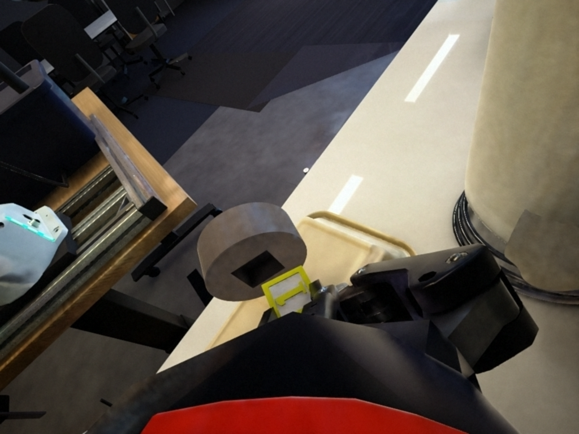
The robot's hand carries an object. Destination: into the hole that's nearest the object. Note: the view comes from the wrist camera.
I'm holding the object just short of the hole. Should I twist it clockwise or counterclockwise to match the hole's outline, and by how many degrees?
Counterclockwise, 13.1 degrees.
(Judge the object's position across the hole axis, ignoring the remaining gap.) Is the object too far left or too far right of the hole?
right
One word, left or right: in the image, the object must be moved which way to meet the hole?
left
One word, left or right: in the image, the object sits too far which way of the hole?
right
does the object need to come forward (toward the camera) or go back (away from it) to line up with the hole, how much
back, 9.7 mm
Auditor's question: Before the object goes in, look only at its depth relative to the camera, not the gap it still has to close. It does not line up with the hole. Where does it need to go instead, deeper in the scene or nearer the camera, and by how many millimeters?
Deeper in the scene, 9.7 mm
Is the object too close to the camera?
Yes.
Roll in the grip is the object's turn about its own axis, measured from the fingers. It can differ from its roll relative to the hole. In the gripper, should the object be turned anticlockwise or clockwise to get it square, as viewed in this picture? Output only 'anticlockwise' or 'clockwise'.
anticlockwise
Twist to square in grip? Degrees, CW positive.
-10.0°
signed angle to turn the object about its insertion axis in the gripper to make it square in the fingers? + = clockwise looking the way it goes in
-10.0°
